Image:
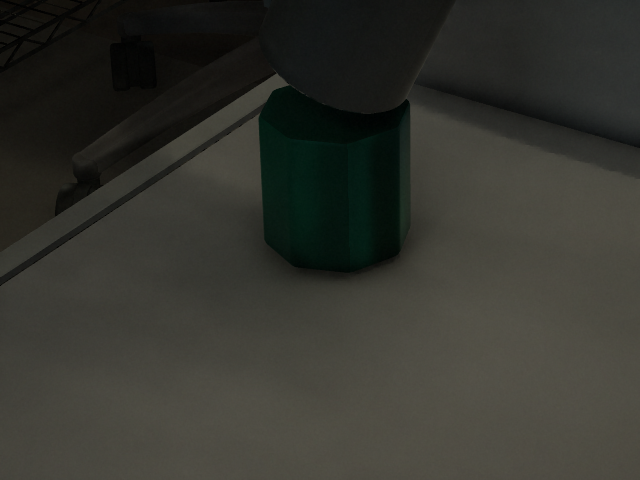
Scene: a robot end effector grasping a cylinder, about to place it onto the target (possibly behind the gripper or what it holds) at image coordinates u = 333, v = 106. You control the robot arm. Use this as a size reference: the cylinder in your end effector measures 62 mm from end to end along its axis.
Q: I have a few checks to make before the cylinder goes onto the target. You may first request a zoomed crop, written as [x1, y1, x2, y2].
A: [150, 0, 460, 310]
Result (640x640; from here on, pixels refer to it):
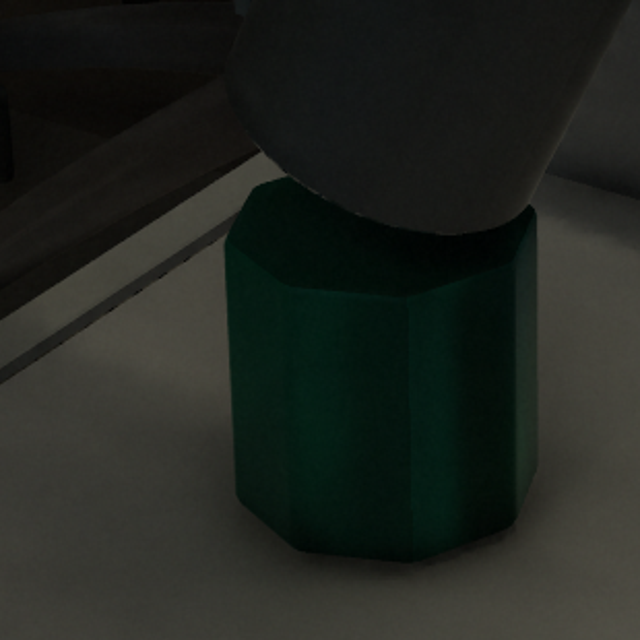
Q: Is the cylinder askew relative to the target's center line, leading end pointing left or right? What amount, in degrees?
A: 22.5 degrees left
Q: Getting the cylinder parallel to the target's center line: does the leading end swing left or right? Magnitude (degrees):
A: 22.5 degrees right
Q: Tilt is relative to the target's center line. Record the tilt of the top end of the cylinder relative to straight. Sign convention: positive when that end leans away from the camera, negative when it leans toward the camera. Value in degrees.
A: -8.3°
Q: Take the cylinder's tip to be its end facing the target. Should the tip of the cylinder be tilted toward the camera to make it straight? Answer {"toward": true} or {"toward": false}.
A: {"toward": true}
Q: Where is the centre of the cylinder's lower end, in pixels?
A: (378, 130)
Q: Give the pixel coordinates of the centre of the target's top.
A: (379, 220)
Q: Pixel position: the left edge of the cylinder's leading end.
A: (221, 80)
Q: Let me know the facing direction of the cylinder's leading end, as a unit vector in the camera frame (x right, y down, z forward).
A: [-0.36, 0.72, 0.59]
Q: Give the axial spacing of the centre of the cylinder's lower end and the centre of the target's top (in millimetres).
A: 13.0
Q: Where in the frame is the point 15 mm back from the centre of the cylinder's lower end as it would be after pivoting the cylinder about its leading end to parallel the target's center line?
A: (375, 23)
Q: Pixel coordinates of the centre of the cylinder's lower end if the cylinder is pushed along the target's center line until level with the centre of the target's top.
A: (380, 220)
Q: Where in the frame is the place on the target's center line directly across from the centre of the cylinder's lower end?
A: (377, 130)
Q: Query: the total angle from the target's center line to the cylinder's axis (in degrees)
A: 23.9
